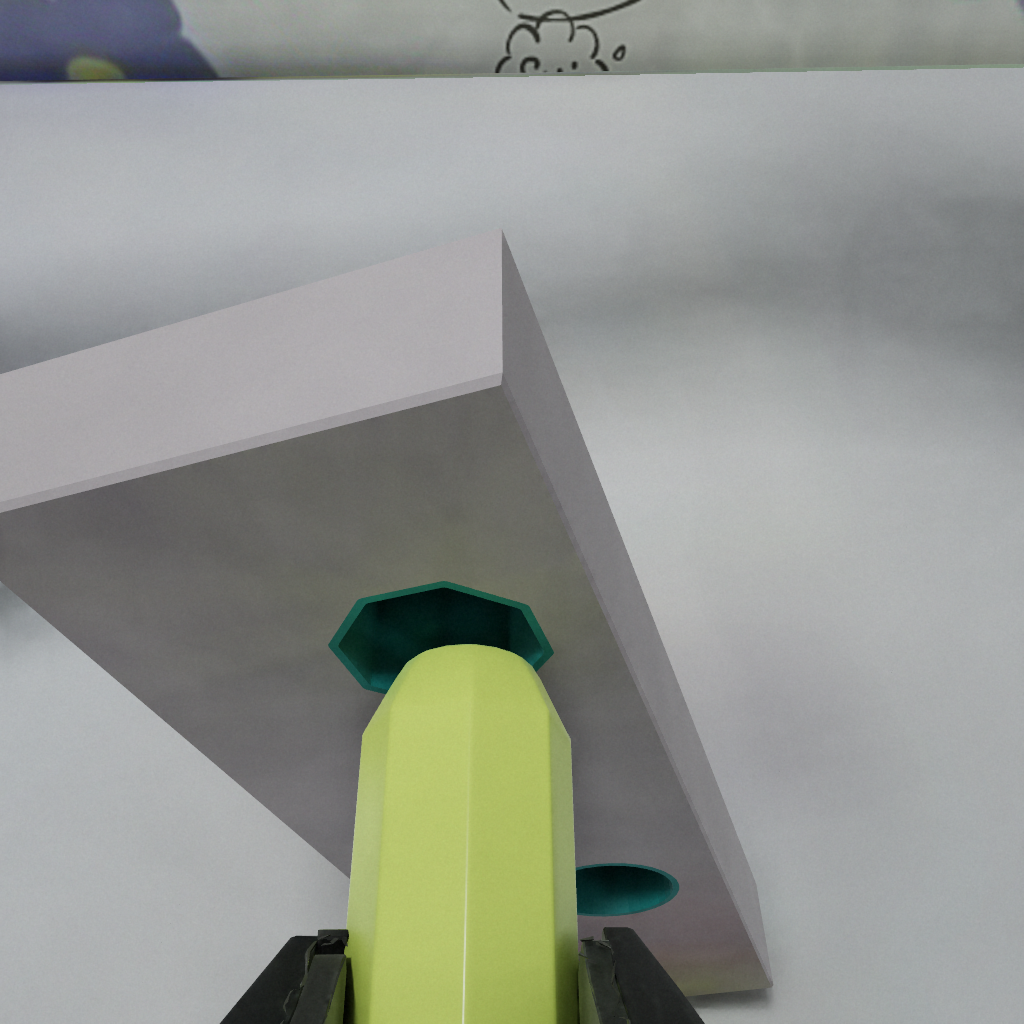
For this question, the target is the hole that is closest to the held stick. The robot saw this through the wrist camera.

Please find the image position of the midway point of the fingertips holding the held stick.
(463,990)
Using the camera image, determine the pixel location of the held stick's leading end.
(468,671)
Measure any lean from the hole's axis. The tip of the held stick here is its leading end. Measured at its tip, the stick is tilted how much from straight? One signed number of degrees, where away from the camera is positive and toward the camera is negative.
-7°
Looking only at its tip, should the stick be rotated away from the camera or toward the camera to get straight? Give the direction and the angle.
Away from the camera, 7°
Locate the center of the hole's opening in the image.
(441,649)
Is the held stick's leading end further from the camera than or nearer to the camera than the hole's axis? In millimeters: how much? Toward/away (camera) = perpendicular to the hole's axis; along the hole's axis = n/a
0.4 mm further
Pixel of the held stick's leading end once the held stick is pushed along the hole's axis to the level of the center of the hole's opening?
(469,652)
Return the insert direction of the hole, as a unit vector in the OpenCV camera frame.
[-0.01, -0.75, 0.66]
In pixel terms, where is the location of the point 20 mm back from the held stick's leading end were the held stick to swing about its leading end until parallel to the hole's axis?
(464,868)
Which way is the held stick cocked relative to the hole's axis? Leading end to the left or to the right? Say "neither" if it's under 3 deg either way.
neither
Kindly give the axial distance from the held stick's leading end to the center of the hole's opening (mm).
2.3
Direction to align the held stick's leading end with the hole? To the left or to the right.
left
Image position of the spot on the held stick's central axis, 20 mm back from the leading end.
(463,878)
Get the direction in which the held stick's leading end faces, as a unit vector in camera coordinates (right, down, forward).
[0.00, -0.83, 0.56]
